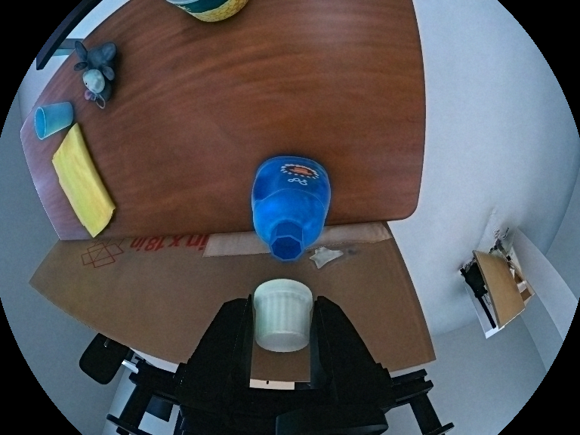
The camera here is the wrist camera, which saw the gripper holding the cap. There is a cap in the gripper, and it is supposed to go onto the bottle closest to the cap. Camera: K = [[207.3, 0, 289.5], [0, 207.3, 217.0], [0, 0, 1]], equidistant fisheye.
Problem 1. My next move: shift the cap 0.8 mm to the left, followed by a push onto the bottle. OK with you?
No. Tilt the cap's rear end 4° to the left, pivoting on its leading end. Then make that move, and push it straight on.
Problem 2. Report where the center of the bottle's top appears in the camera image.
(286, 248)
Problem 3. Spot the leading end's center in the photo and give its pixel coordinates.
(283, 296)
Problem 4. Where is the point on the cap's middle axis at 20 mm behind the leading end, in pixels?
(282, 335)
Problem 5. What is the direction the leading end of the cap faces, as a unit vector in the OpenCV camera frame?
[-0.01, -0.53, 0.85]
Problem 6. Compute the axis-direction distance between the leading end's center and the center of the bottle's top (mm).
34.2 mm
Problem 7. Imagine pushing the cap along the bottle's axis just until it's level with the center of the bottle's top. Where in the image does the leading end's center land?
(287, 247)
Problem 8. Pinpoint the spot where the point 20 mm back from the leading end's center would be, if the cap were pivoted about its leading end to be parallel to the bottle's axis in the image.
(279, 335)
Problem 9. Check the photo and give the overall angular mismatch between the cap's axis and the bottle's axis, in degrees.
4°
